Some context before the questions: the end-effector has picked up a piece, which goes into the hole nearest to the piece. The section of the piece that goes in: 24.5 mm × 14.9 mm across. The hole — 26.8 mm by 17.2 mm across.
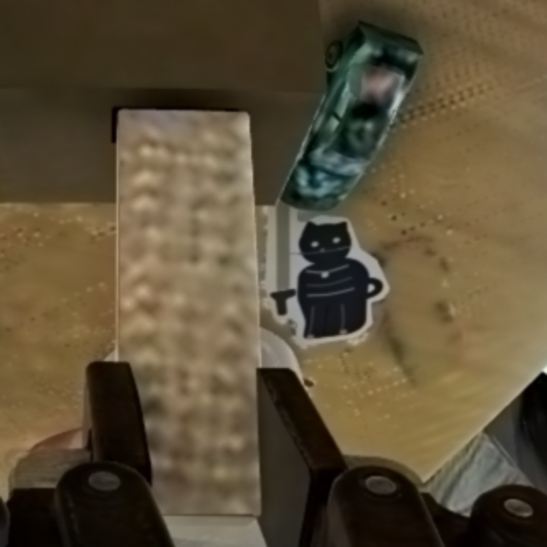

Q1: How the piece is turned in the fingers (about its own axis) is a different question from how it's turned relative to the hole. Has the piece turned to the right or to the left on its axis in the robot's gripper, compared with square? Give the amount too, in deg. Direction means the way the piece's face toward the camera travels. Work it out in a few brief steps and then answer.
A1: Across its leading end, its midline runs from (117, 127) to (244, 129)
Square in the fingers, that would run from (117, 124) to (242, 132)
So it's rolled about 5° to the left
Answer: left, 5°

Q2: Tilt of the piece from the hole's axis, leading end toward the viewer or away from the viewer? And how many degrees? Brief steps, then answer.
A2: If it were straight, the piece would be seen about 64° from end-on
It's seen about 60° from end-on
Its rear end leans 64 - 60 = 4° toward the viewer, so its leading end points away from the viewer
Answer: away, 4°

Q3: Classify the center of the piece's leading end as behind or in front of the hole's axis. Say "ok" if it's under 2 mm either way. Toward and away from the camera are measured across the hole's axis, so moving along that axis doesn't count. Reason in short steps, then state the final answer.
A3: Leading end at (180, 128), hole at (178, 126)
Gap along the axis ≈ 3.5 mm
Pushed straight in, it lands at (180, 111)
Its miss has a component of 14.7 px toward the viewer
Scale that way ≈ 2.22 px/mm
Offset = 14.7 / 2.22 = 6.6 mm
Answer: in front
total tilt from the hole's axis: 4°
